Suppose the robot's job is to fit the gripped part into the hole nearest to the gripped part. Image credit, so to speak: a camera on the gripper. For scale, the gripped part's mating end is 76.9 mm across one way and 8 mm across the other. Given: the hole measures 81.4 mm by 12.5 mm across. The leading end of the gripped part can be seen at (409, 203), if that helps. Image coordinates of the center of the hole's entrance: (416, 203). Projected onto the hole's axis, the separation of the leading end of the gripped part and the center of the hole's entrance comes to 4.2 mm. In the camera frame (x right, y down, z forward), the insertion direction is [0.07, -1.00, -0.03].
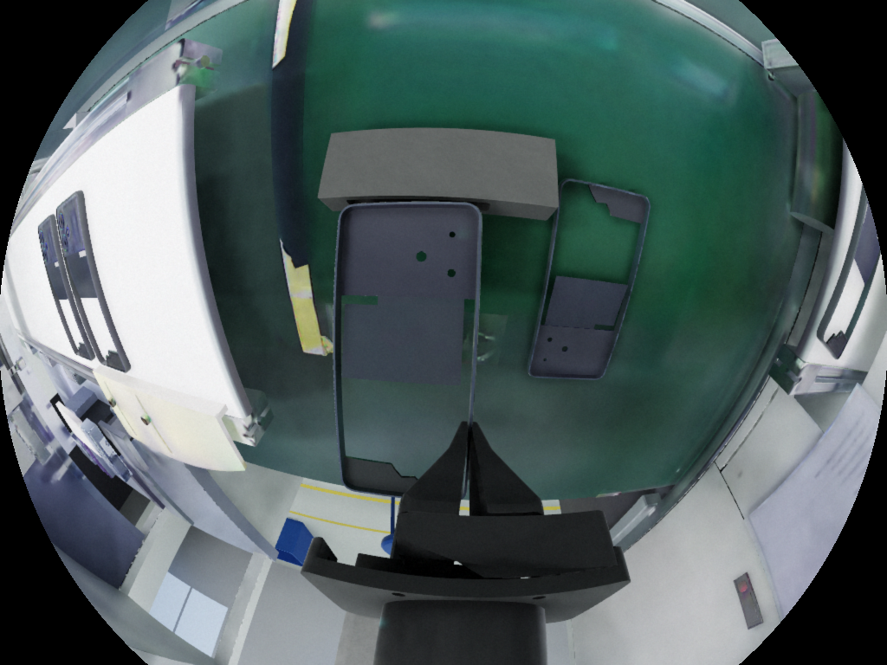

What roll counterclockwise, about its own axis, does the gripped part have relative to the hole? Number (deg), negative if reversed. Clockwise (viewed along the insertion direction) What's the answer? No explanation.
0.9
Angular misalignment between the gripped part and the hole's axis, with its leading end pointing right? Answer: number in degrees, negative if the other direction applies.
-1.8
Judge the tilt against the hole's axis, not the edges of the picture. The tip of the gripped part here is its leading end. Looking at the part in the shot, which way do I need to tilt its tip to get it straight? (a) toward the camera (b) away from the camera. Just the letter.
b
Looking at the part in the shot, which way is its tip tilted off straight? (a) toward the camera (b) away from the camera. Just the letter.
a
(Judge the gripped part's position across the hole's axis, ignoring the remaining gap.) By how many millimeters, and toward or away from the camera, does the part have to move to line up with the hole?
10.1 mm away from the camera.
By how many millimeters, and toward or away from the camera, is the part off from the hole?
10.1 mm toward the camera.
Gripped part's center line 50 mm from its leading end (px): (404, 296)
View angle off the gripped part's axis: 70.5°
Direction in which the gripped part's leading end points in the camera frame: [0.04, -1.00, -0.08]
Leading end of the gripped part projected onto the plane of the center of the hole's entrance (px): (410, 195)
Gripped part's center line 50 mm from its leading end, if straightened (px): (401, 295)
